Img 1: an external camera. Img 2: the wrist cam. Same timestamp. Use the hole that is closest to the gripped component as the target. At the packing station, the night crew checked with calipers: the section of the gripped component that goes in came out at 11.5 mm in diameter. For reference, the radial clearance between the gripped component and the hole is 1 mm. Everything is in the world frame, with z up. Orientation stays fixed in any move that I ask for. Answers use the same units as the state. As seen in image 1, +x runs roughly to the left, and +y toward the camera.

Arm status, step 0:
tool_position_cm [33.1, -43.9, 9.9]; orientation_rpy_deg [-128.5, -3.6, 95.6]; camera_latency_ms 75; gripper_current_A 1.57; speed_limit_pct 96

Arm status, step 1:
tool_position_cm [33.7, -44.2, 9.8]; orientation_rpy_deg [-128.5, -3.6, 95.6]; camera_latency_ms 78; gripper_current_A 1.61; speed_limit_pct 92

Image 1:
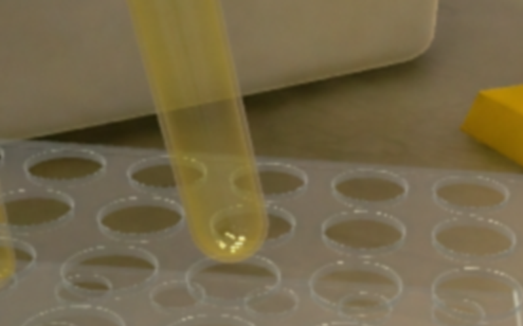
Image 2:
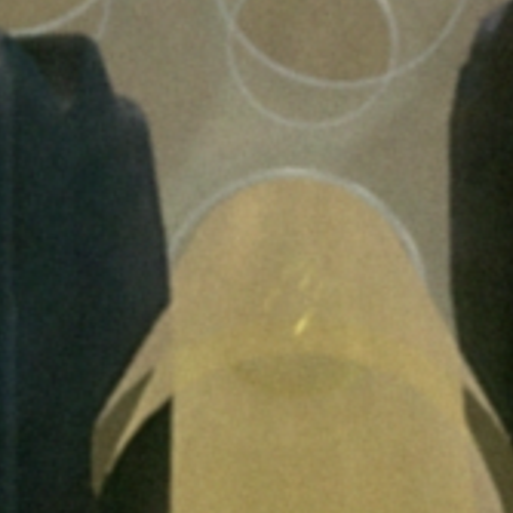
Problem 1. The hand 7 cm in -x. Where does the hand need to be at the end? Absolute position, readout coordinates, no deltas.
[26.7, -44.2, 9.8]
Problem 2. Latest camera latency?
78 ms
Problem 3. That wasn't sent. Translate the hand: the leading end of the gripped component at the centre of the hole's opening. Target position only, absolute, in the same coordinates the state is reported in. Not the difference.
[33.8, -44.2, 9.5]
